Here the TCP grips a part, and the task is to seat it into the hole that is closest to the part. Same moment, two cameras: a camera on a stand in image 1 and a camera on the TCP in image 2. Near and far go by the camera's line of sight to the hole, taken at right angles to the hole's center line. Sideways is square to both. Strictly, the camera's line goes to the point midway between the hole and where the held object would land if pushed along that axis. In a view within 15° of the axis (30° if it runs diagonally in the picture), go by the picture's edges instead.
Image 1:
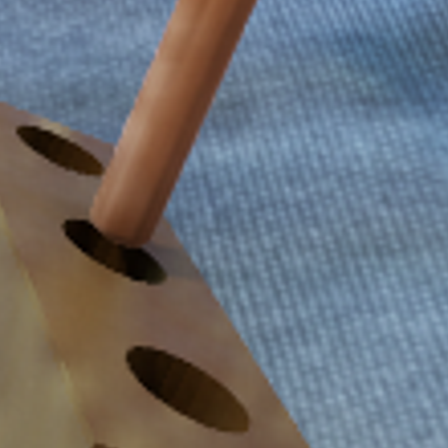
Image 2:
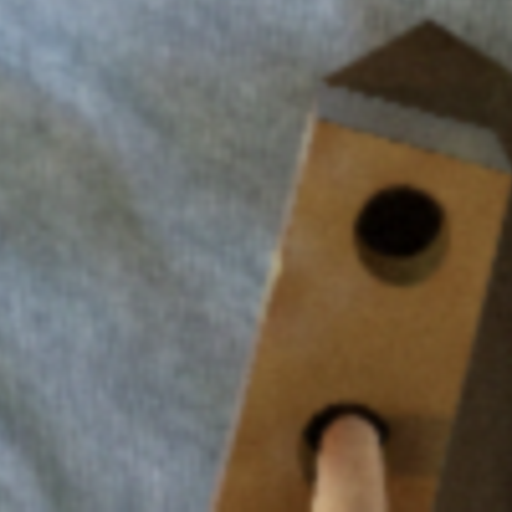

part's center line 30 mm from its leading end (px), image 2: (350, 497)
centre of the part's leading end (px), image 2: (350, 445)
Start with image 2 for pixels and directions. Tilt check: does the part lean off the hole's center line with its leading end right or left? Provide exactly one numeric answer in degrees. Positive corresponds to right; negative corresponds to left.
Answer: 0
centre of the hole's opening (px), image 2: (347, 454)
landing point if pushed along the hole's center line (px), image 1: (111, 245)
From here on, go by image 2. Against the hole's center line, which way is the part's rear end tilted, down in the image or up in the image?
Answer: up
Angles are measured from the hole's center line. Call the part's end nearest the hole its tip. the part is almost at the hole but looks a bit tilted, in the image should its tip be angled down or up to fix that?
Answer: its tip should be angled up.
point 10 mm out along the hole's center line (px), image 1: (161, 153)
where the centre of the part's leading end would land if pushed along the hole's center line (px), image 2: (350, 443)
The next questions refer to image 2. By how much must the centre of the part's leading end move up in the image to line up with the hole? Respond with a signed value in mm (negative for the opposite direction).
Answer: -1.0
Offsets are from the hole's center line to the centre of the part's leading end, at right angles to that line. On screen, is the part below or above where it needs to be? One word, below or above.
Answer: above
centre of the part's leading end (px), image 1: (115, 237)
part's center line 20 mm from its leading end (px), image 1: (202, 34)
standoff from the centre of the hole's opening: 0.9 mm
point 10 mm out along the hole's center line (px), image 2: (347, 477)
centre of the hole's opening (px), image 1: (113, 250)
